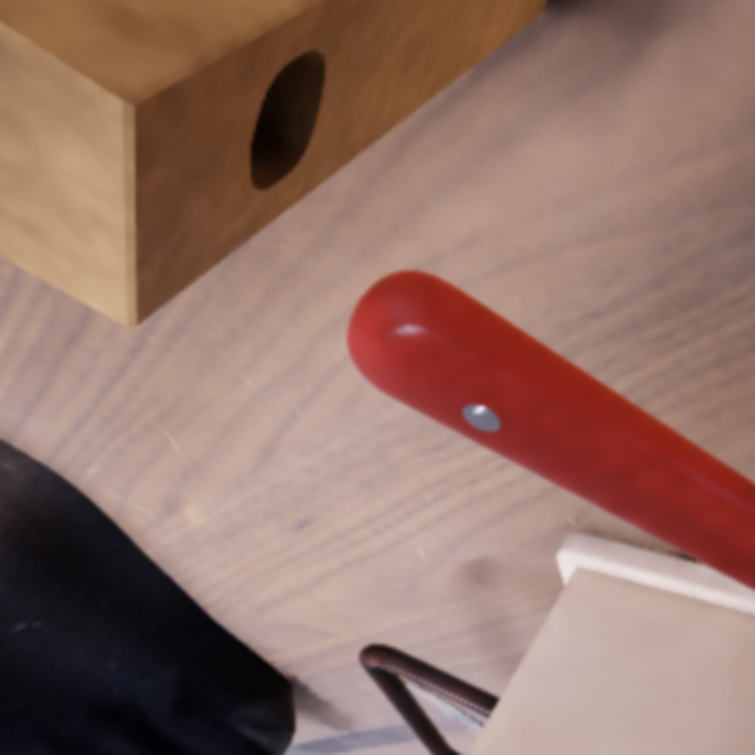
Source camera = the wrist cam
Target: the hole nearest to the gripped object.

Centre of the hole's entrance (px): [287, 123]
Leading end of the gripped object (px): [358, 304]
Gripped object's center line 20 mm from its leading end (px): [526, 407]
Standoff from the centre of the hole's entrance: 17 mm
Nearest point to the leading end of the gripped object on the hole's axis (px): [432, 222]
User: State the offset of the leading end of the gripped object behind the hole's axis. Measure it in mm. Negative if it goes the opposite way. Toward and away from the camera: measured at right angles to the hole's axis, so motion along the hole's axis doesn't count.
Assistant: -6
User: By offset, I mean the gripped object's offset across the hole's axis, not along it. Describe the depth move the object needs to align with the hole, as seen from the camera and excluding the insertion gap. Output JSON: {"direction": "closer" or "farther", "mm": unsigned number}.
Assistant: {"direction": "farther", "mm": 6}
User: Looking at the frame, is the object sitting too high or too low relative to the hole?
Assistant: Too low
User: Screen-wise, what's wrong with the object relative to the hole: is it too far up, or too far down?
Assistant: It's too far down on the screen.
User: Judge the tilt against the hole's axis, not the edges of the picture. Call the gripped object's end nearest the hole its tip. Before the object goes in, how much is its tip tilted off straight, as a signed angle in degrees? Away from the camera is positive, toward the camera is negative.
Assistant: -4°
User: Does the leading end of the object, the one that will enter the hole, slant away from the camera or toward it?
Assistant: toward
